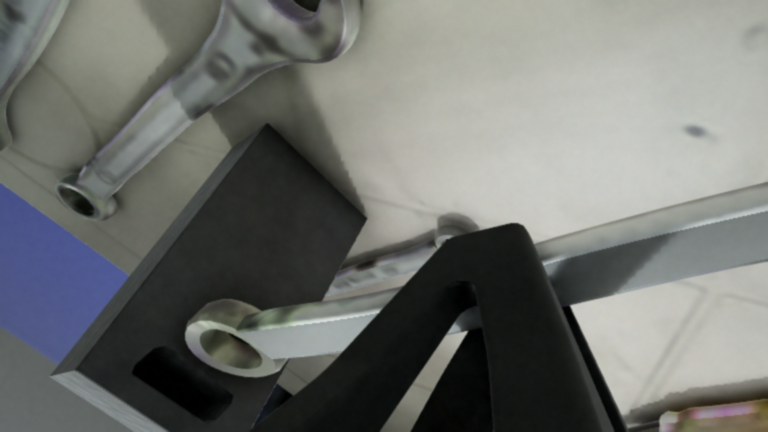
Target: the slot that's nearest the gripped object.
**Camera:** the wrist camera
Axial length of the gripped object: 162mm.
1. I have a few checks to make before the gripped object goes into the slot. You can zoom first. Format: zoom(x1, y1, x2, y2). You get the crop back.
zoom(80, 92, 420, 432)
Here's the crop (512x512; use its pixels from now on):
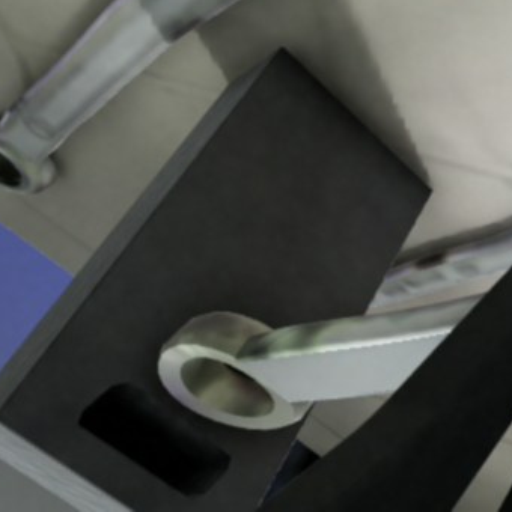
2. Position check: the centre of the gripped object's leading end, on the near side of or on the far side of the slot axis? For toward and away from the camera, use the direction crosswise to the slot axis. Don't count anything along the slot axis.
Far side
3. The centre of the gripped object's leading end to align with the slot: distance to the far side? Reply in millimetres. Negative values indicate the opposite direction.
-2
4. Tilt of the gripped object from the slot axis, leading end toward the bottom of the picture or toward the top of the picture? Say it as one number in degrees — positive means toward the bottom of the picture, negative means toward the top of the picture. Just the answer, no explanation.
0.9
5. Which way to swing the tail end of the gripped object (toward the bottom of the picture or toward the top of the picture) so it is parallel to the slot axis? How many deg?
0.9° down
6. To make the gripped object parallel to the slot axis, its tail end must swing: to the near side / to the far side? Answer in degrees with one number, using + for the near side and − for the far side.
17.5
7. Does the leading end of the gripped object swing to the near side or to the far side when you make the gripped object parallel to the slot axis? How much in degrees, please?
17.5° to the far side
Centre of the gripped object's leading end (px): [185, 381]
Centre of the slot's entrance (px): [159, 439]
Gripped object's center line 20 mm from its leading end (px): [279, 360]
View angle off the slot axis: 23.2°
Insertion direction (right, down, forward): [-0.64, 0.25, 0.73]
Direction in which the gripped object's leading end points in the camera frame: [-0.83, 0.25, 0.49]
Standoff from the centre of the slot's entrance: 7 mm
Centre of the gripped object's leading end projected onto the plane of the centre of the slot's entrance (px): [166, 386]
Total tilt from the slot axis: 17.6°
